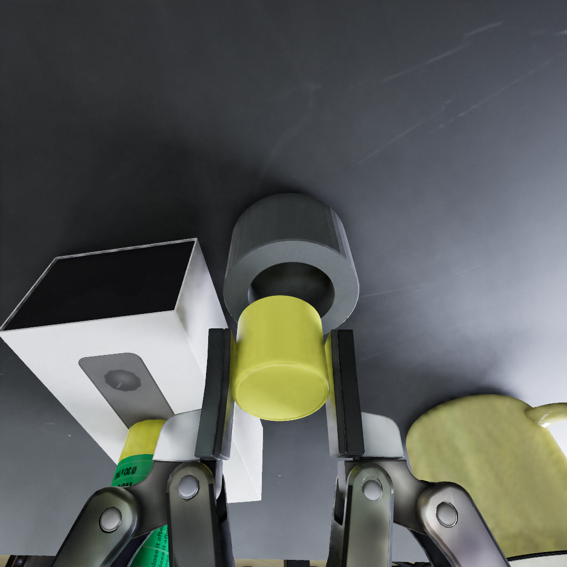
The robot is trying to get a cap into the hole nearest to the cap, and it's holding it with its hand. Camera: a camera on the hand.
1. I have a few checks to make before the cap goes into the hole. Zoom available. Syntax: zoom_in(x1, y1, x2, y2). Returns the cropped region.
zoom_in(160, 190, 400, 430)
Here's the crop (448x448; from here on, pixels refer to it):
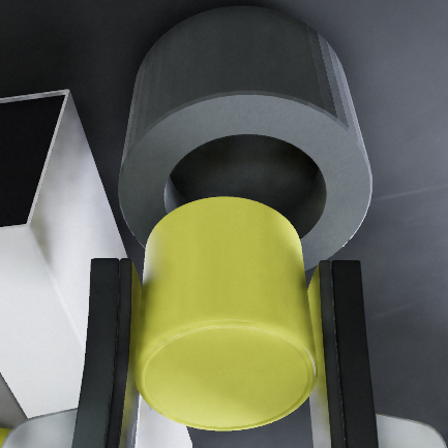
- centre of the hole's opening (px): x=245, y=199
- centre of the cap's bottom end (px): x=223, y=255
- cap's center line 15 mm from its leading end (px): x=224, y=315
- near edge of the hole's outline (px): x=244, y=134
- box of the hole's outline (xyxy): [164, 134, 326, 256]
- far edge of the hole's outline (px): x=246, y=256
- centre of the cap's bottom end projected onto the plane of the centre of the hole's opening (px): x=223, y=231
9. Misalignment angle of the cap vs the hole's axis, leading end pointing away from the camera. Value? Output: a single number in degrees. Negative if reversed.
1.2
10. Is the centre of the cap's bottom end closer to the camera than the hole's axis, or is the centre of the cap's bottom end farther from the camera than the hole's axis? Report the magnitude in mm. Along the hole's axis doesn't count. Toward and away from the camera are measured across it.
8.3 mm farther
